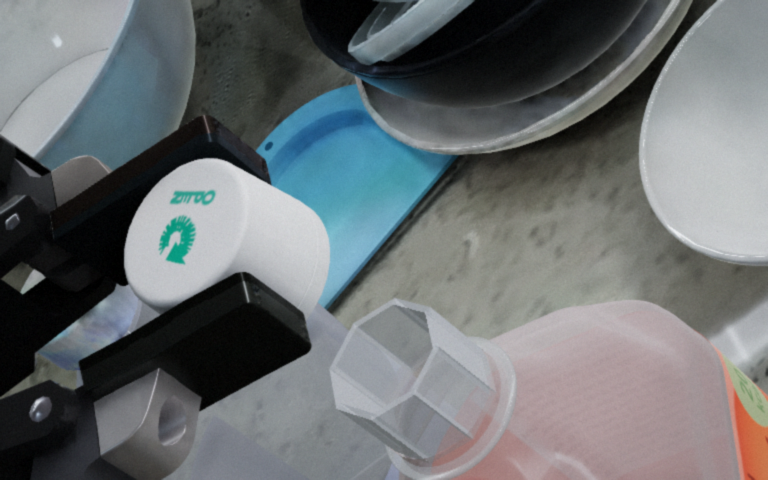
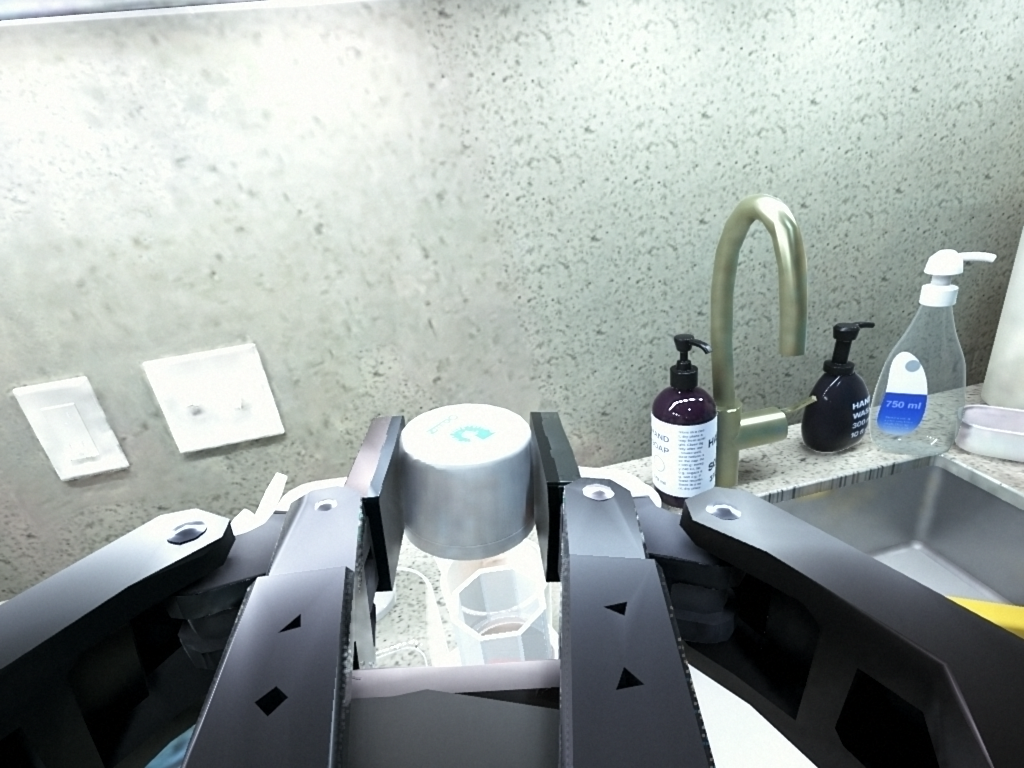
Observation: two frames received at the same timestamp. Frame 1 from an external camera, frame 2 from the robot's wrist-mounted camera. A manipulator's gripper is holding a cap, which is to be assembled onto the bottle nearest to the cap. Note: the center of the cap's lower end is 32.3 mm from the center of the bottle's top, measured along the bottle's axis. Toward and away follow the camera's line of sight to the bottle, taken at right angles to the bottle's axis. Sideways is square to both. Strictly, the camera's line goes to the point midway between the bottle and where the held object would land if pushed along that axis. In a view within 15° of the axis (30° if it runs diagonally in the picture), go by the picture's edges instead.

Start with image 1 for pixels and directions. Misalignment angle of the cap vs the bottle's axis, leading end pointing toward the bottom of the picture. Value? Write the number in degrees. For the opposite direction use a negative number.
-4

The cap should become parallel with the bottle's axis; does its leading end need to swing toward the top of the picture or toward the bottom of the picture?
Down

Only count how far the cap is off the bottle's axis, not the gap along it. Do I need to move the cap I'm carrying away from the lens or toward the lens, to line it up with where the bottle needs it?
I need to move it toward the lens.

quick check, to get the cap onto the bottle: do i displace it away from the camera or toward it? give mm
toward the camera, 4.5 mm

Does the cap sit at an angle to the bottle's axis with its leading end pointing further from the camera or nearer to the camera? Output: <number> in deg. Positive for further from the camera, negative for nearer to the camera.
5

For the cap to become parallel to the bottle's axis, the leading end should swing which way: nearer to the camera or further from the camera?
Nearer

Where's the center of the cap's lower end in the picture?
(262, 279)

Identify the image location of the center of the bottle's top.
(382, 358)

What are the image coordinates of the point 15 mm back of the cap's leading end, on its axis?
(211, 248)

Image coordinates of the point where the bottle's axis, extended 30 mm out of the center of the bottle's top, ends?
(288, 285)

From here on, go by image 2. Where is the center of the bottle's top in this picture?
(498, 599)

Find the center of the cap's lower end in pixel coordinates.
(469, 514)

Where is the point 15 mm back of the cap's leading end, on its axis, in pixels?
(467, 461)

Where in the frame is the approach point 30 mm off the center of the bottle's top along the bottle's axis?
(482, 510)

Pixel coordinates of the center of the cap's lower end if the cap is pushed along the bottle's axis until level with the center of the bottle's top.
(488, 613)

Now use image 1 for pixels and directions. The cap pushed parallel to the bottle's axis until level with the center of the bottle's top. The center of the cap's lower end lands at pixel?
(364, 357)

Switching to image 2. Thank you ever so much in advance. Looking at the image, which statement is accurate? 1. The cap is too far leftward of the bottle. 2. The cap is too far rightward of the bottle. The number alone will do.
1

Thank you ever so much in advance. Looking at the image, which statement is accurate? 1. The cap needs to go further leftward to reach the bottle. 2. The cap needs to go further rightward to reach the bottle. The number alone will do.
2

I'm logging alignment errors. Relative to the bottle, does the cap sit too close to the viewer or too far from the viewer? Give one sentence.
It sits too close to the viewer.

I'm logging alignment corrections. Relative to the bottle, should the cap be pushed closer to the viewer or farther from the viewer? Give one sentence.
It should be pushed farther from the viewer.
